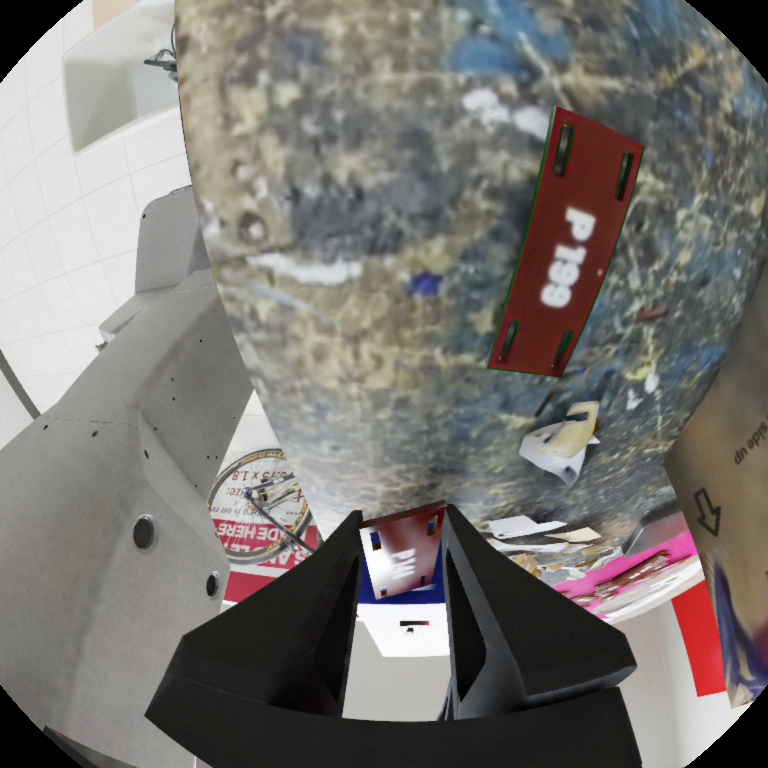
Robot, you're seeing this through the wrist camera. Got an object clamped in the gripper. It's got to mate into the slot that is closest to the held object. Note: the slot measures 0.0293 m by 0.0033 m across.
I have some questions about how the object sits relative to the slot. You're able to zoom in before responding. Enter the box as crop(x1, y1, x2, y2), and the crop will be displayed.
crop(330, 500, 470, 640)
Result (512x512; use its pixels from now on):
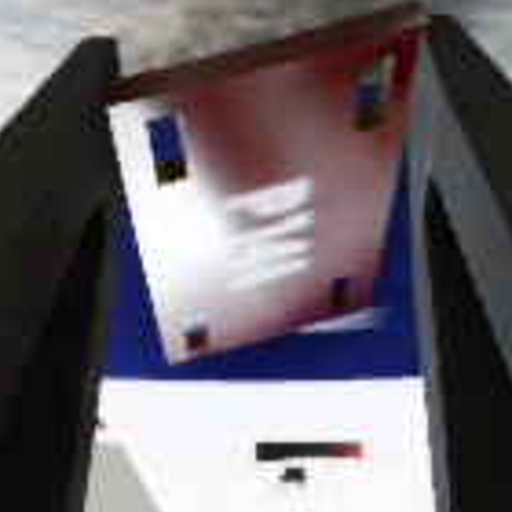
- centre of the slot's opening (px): [285, 320]
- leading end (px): [266, 330]
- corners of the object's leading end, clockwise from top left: [163, 347], [361, 293], [367, 309], [168, 364]
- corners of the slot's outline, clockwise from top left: [181, 308], [388, 306], [389, 328], [181, 330]
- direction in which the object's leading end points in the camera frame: [0.04, 0.79, 0.61]
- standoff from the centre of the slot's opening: 0.0026 m
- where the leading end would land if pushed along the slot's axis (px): [266, 334]
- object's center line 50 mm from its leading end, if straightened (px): [272, 212]

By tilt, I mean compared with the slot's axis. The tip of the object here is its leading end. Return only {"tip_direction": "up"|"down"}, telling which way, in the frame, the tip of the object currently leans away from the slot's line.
{"tip_direction": "down"}

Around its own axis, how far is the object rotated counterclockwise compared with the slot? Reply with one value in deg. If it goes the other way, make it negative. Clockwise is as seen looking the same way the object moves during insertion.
17

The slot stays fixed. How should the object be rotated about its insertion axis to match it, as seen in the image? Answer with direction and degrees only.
clockwise 17 degrees

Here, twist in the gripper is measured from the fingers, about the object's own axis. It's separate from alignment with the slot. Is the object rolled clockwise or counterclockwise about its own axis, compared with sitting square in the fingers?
counterclockwise
